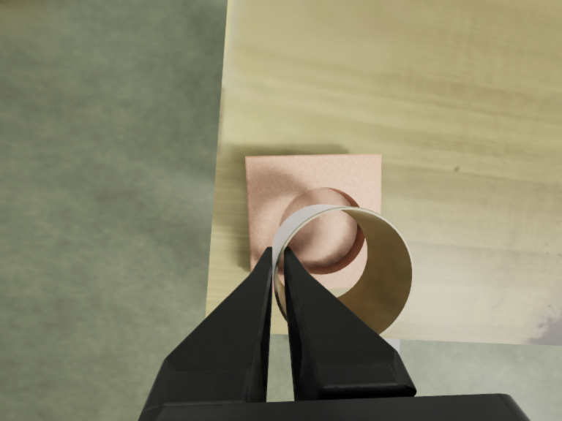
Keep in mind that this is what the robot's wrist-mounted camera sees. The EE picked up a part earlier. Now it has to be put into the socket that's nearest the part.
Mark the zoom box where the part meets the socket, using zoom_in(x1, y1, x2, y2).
zoom_in(220, 140, 410, 330)
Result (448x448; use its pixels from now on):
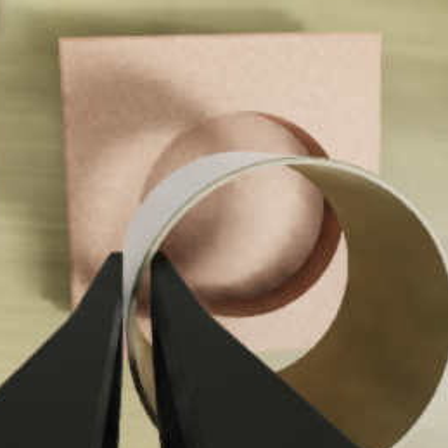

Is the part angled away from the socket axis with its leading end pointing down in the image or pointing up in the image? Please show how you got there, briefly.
Leading end at [238, 269]
30 mm back along its center line: [270, 301]
If it were straight, that would be at [269, 304]
The difference has a component of 3.3 px up in the image
At about 3.58 px/mm, that's 3.3 / 3.58 = 0.9 mm
Its back end leans asin(0.9 / 30) = 2° that way, so its leading end points down in the image
=> Down

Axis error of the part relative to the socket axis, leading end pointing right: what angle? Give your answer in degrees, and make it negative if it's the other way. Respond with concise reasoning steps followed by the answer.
Leading end at [238, 269]
30 mm back along its center line: [270, 301]
If it were straight, that would be at [269, 304]
The difference has a component of 0.7 px right
At about 3.61 px/mm, that's 0.7 / 3.61 = 0.2 mm
Its back end leans asin(0.2 / 30) = 0° that way
=> 0

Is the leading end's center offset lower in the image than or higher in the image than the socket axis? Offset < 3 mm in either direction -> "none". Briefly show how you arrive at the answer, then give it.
Leading end at [238, 269], socket at [243, 216]
Gap along the axis ≈ 23.2 mm
Pushed straight in, it lands at [221, 250]
Its miss has a component of 34.2 px down in the image
Scale that way ≈ 2.54 px/mm
Offset = 34.2 / 2.54 = 13.5 mm
=> Lower
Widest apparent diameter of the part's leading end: 237 px
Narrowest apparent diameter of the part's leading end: 227 px
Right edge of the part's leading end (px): [352, 266]
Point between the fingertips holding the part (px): [136, 269]
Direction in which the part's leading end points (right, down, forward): [-0.08, -0.06, 1.00]
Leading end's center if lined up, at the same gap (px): [263, 230]
